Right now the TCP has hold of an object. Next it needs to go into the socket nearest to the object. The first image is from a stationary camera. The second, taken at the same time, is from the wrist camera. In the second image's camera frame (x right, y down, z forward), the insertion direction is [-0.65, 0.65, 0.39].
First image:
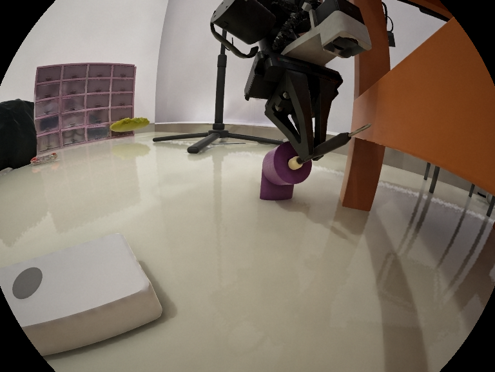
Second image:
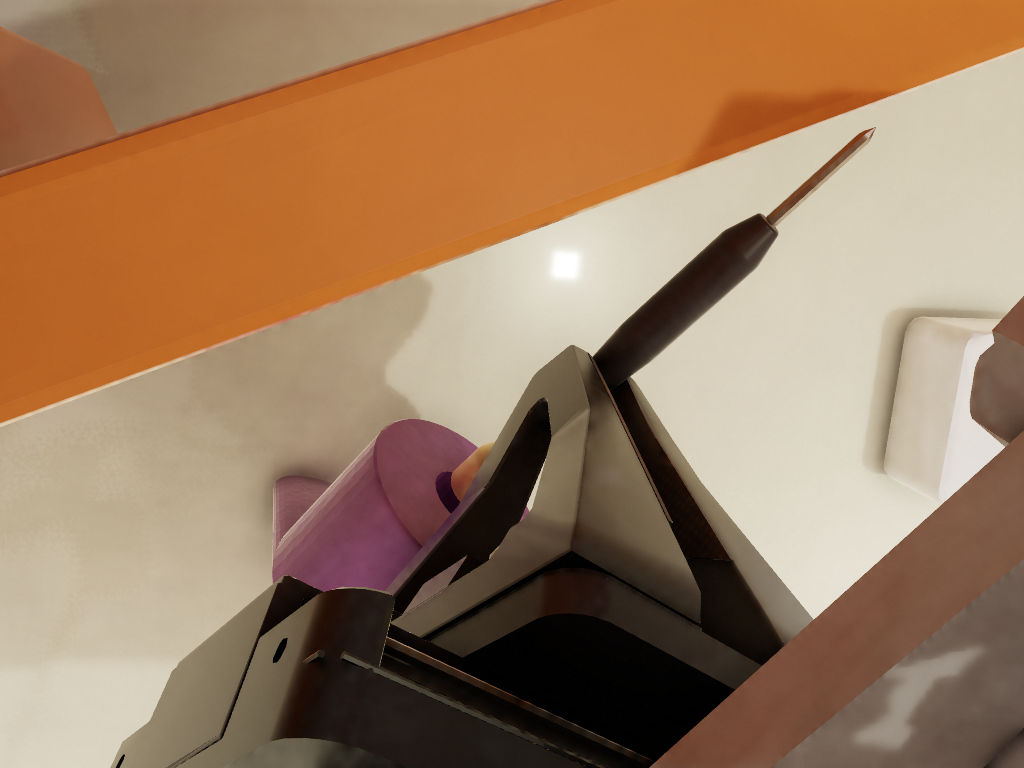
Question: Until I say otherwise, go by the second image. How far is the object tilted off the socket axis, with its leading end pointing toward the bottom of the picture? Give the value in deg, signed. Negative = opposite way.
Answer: -1
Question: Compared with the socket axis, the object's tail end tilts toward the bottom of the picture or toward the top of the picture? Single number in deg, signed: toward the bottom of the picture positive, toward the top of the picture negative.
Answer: 1
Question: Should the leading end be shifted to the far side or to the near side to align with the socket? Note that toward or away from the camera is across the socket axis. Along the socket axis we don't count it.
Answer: Near side
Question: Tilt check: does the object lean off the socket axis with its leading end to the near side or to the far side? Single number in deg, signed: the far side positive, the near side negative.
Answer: 6
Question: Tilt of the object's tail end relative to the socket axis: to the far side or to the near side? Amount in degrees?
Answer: 6 degrees to the near side
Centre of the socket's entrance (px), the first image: [293, 162]
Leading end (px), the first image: [292, 164]
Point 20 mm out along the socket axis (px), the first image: [302, 159]
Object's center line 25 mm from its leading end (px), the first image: [304, 158]
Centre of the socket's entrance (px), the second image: [462, 498]
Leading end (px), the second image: [469, 493]
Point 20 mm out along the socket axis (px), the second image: [519, 444]
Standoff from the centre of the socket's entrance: 0 mm
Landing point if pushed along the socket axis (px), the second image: [468, 494]
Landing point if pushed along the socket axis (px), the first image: [292, 164]
